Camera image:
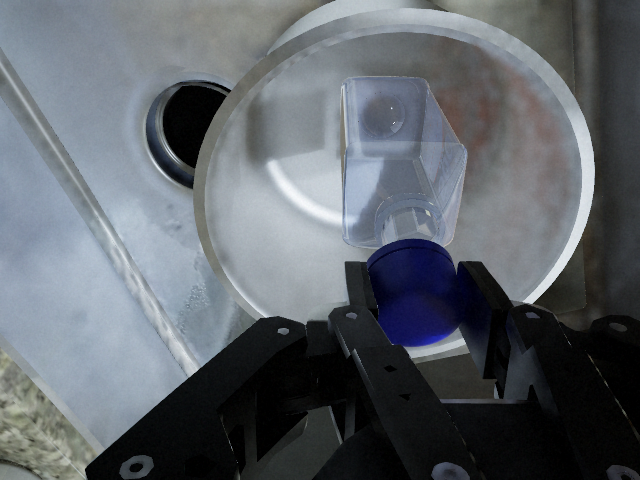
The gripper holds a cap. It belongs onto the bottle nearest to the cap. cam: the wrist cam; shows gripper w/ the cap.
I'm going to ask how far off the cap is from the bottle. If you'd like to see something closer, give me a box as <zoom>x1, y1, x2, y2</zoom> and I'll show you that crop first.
<zoom>280, 70, 510, 300</zoom>
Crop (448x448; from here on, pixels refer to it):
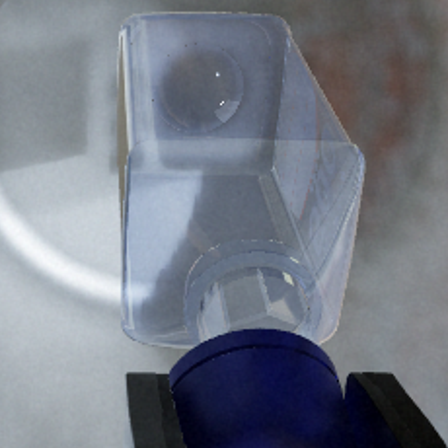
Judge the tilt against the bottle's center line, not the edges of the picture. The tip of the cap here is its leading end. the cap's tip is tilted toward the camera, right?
yes
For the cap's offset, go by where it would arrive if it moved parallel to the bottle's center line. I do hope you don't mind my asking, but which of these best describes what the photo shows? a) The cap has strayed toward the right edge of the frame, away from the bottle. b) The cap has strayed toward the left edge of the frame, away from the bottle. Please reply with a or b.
b
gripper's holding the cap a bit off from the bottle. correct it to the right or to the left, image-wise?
to the right
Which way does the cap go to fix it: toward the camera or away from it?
Away from the camera, 16.7 mm.
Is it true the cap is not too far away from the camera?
Yes
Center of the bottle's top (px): (264, 361)
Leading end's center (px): (248, 394)
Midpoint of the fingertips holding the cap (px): (253, 418)
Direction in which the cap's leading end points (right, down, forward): [-0.01, -0.66, 0.76]
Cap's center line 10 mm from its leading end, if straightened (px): (256, 429)
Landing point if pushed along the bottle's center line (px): (229, 302)
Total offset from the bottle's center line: 17.3 mm
